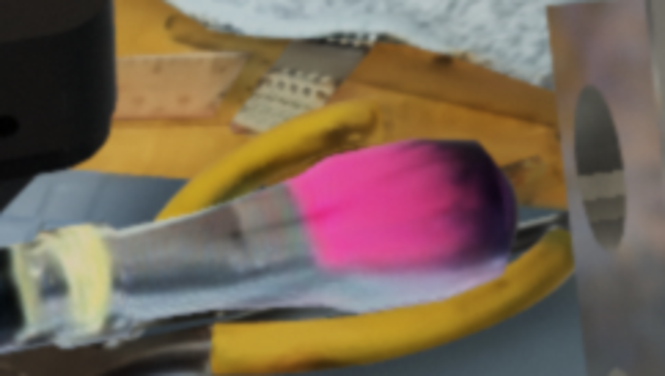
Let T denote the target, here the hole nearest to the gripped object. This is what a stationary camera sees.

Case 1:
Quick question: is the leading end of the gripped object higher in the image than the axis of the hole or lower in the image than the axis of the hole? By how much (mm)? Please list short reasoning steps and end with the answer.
Leading end at (510, 203), hole at (598, 169)
Gap along the axis ≈ 12.7 mm
Pushed straight in, it lands at (595, 191)
Its miss has a component of 21.4 px toward the bottom of the picture
Scale that way ≈ 7.0 px/mm
Offset = 21.4 / 7.0 = 3.1 mm
=> lower, 3.1 mm
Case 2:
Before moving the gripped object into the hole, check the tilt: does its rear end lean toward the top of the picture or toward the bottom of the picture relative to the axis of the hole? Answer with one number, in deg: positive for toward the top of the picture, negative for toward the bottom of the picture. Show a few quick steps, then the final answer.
Leading end at (510, 203)
50 mm back along its center line: (160, 269)
If it were straight, that would be at (156, 254)
The difference has a component of 15.5 px toward the bottom of the picture
At about 7.35 px/mm, that's 15.5 / 7.35 = 2.1 mm
Its rear end leans asin(2.1 / 50) = 2° that way, so its leading end points toward the top of the picture
=> -2
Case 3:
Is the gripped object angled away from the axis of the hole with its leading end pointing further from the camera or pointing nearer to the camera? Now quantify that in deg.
further, 3°
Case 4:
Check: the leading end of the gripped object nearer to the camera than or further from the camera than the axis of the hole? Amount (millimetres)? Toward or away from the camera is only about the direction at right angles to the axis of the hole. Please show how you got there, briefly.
Leading end at (510, 203), hole at (598, 169)
Gap along the axis ≈ 12.7 mm
Pushed straight in, it lands at (595, 191)
Its miss has a component of 6.6 px further from the camera
Scale that way ≈ 1.92 px/mm
Offset = 6.6 / 1.92 = 3.4 mm
=> further, 3.4 mm
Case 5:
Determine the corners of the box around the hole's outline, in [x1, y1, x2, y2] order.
[573, 84, 625, 252]
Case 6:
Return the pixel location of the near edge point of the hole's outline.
(623, 165)
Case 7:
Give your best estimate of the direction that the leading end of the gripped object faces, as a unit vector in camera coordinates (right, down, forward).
[0.95, -0.18, 0.25]
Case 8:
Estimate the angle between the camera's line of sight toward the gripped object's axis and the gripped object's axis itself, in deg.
74°
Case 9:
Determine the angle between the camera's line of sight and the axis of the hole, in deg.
74°
